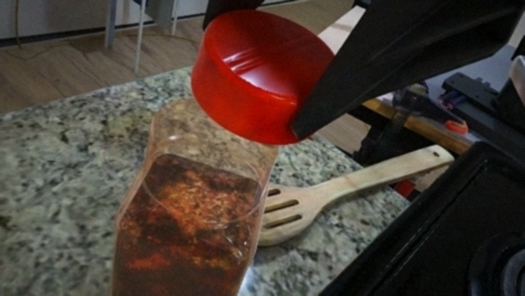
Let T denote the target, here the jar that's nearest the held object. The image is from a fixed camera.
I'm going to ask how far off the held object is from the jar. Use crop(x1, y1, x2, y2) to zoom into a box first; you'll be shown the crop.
crop(90, 0, 370, 280)
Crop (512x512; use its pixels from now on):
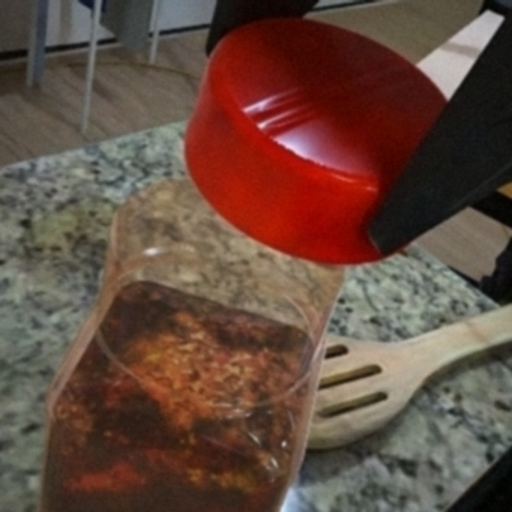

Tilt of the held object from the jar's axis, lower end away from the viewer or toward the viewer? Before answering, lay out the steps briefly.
If it were straight, the held object would be seen about 60° from end-on
It's seen about 52° from end-on
Its top leans 60 - 52 = 8° toward the viewer, so its lower end points away from the viewer
Answer: Away

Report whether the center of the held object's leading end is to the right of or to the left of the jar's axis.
Right

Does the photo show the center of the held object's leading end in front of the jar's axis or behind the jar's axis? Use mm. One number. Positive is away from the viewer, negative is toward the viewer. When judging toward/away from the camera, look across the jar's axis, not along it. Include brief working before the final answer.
Lower end at (309, 170), jar at (232, 243)
Gap along the axis ≈ 11.3 mm
Pushed straight on, it lands at (296, 210)
Its miss has a component of 49.9 px away from the viewer
Scale that way ≈ 2.56 px/mm
Offset = 49.9 / 2.56 = 19.5 mm
Answer: 19.5

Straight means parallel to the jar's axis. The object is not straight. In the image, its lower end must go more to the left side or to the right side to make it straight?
right

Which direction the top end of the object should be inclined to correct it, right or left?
It should be inclined to the left.

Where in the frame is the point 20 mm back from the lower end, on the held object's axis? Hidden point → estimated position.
(338, 100)

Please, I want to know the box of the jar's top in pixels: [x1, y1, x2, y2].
[110, 175, 344, 328]

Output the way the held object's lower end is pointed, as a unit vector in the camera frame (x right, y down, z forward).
[-0.31, 0.65, 0.69]

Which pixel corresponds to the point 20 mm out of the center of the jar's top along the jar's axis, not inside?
(253, 166)

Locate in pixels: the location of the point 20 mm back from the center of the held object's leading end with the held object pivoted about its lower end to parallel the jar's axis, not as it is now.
(334, 92)
